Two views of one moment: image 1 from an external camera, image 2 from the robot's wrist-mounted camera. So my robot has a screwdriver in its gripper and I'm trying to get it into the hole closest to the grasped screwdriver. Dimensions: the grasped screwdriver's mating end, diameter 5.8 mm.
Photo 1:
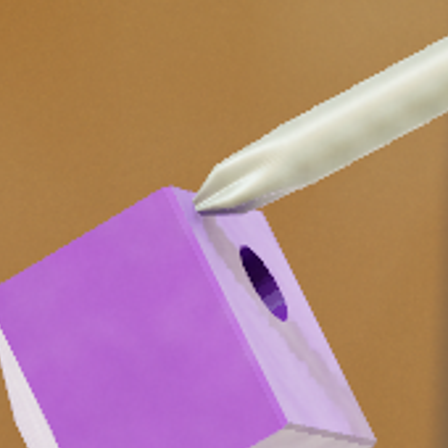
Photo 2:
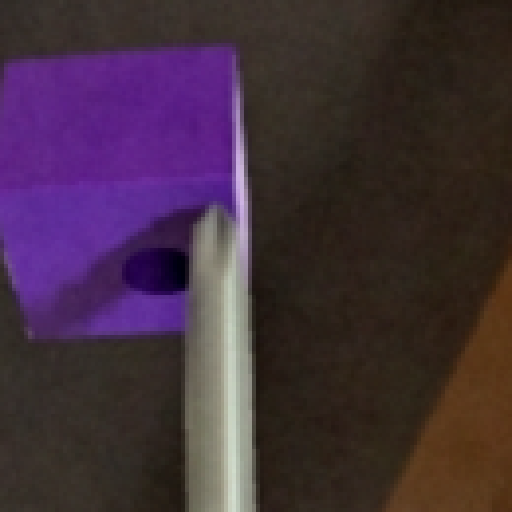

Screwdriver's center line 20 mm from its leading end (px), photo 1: (396, 101)
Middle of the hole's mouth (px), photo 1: (264, 283)

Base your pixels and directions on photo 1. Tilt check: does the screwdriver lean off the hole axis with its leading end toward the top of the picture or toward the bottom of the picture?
Up

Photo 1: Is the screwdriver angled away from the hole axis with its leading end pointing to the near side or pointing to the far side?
Near side

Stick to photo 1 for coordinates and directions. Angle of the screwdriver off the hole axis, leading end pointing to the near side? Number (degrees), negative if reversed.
+9
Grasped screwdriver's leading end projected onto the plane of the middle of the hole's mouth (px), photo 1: (194, 209)

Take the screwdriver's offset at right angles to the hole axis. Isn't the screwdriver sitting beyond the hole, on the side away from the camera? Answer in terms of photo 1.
No

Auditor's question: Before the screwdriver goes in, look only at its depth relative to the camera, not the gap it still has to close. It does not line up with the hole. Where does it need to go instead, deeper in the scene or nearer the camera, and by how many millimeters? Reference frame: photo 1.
Deeper in the scene, 7.6 mm
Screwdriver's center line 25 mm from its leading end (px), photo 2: (219, 442)
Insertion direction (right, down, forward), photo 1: [-0.83, 0.50, 0.26]
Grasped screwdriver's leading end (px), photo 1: (196, 208)
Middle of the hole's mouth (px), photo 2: (159, 272)
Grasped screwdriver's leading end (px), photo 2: (216, 207)
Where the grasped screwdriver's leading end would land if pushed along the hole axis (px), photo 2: (216, 205)
